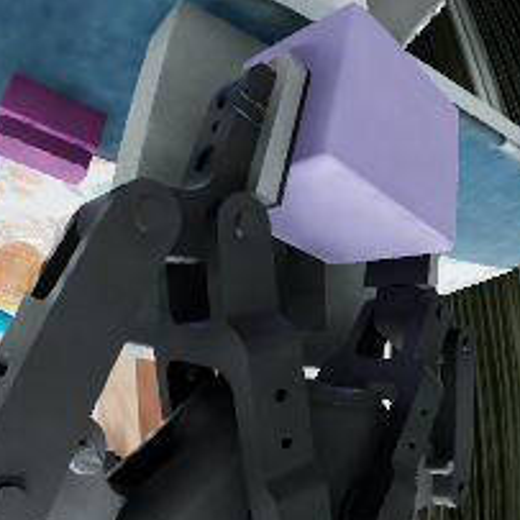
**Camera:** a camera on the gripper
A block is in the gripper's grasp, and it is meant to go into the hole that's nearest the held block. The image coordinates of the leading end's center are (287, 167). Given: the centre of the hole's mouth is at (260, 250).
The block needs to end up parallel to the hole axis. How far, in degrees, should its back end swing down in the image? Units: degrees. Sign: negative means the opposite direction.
-11.5
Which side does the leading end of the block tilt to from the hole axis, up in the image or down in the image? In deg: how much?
Up, 11.5°
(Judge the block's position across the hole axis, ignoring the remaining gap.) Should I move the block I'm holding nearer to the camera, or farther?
I should move it nearer.
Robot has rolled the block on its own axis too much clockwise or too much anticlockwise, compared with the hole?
clockwise
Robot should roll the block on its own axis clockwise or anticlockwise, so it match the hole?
anticlockwise
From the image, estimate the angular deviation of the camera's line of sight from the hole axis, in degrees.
39.3°
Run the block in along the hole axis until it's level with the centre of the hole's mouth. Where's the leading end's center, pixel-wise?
(249, 192)
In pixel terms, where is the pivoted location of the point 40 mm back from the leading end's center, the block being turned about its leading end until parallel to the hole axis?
(382, 106)
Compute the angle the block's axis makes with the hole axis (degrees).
11.7°
